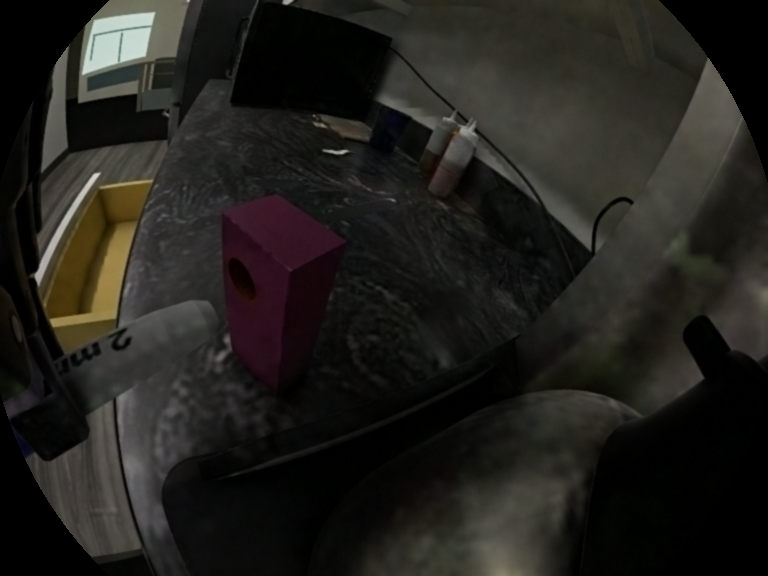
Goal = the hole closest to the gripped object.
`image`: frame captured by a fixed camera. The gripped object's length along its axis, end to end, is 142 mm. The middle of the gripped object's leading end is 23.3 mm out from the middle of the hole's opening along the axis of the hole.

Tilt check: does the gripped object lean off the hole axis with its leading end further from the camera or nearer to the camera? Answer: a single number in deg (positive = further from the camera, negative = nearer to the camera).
4

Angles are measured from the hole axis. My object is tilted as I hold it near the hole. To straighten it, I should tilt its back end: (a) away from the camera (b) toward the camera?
a

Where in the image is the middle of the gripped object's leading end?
(212, 313)

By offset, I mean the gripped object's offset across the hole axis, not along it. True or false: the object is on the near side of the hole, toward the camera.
True

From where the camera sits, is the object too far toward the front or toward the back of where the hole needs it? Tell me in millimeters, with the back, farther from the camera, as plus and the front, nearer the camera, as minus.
-12.7 mm

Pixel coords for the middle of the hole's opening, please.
(241, 279)

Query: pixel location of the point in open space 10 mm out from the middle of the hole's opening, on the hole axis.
(223, 289)

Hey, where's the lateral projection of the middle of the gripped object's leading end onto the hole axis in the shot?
(198, 303)

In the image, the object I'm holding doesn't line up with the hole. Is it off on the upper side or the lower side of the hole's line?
lower

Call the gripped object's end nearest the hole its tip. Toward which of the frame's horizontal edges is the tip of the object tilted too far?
Toward the bottom edge

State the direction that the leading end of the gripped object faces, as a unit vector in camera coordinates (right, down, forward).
[0.48, -0.34, 0.81]

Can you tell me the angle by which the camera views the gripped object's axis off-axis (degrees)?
70

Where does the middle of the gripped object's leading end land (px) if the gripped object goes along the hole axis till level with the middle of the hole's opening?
(258, 286)
